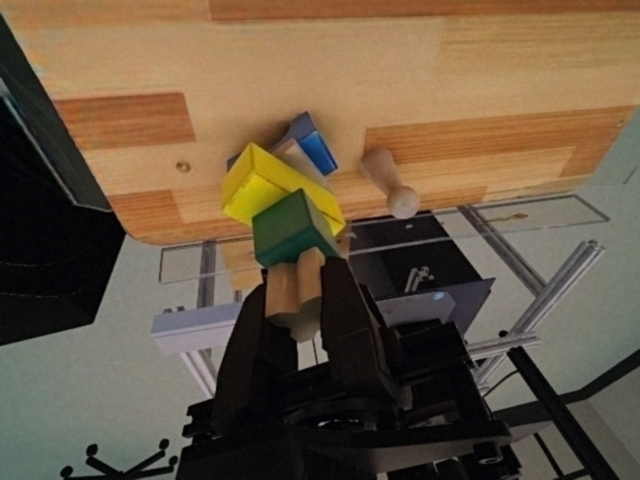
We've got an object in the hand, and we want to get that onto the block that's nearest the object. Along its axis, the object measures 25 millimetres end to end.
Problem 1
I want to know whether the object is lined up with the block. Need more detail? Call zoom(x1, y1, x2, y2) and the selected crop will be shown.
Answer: zoom(200, 160, 390, 350)
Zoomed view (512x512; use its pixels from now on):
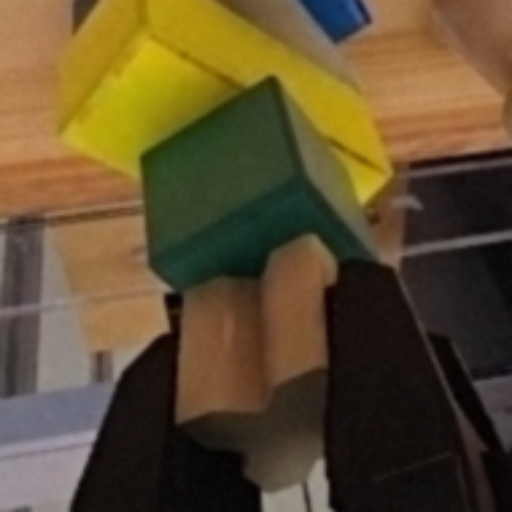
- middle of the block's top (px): (272, 274)
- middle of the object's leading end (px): (286, 304)
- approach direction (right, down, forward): [-0.21, -0.67, 0.71]
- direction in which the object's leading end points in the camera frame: [-0.06, -0.69, 0.72]
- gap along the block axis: 3 mm
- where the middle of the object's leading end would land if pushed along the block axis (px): (283, 289)
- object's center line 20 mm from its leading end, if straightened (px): (310, 405)
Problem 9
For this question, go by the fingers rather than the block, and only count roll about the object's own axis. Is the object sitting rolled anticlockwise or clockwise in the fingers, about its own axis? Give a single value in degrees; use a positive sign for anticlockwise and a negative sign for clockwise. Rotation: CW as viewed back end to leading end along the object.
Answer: 0
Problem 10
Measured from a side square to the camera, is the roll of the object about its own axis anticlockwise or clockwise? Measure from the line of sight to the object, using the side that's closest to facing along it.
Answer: anticlockwise
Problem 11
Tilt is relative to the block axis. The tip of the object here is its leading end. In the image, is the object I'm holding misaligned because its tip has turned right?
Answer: Yes
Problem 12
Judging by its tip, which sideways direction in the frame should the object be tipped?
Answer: Left
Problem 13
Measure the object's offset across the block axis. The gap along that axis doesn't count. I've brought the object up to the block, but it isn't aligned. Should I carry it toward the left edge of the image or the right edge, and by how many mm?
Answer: The left edge, 1 mm
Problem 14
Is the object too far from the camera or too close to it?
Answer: Too far from the camera, by 4 mm.
